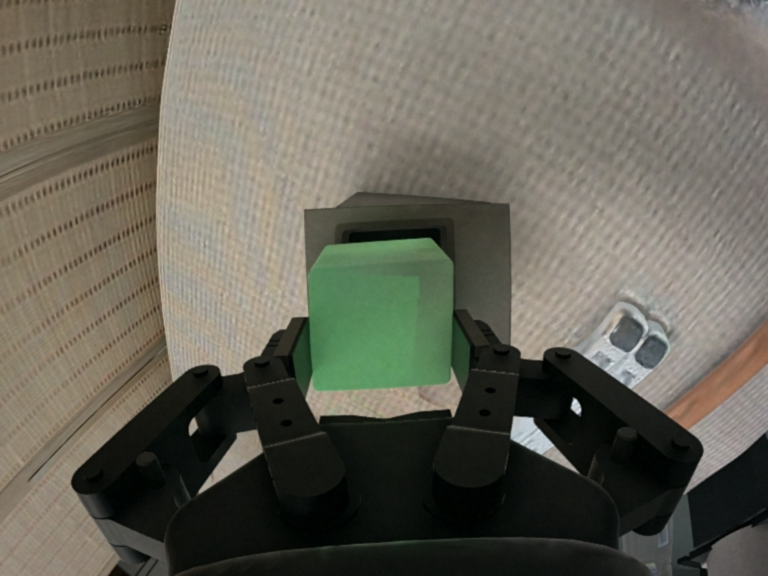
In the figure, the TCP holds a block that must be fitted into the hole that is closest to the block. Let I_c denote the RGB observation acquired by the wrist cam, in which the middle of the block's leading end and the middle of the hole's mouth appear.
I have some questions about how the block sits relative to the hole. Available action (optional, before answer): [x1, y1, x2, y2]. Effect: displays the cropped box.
[290, 160, 540, 410]
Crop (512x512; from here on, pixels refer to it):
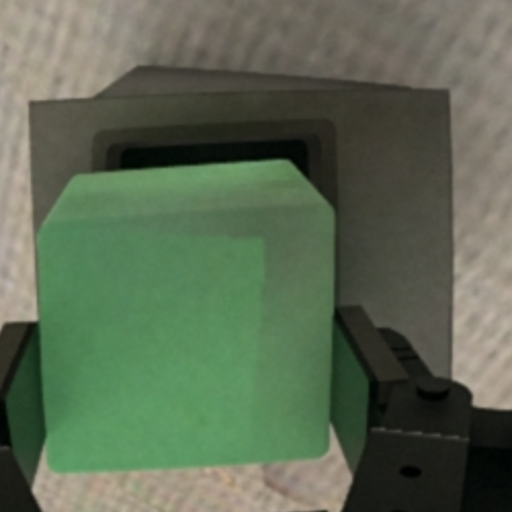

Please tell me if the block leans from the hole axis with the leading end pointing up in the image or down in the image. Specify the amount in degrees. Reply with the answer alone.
11° up

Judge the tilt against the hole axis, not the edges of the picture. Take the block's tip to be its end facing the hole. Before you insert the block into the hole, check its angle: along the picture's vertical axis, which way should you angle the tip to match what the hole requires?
Down

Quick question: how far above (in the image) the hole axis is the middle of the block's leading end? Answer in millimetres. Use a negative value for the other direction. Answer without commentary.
-6.4

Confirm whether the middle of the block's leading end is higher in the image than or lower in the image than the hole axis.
Lower

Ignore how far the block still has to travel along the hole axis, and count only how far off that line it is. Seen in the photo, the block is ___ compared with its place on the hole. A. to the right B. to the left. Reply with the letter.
B

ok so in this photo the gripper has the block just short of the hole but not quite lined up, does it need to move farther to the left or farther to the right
farther to the right

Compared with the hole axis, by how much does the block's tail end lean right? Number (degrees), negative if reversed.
4

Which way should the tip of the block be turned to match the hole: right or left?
Right
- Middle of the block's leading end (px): (178, 270)
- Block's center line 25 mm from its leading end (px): (181, 305)
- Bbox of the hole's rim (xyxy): [93, 133, 325, 349]
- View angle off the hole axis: 4°
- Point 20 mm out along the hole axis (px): (208, 248)

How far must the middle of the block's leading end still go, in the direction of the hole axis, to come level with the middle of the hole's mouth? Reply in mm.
Can't tell exactly from nearly end-on: roughly 0 to 20 mm. A look from the side would help.
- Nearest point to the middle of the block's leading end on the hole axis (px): (209, 244)
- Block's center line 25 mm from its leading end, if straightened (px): (173, 283)
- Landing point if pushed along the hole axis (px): (180, 267)
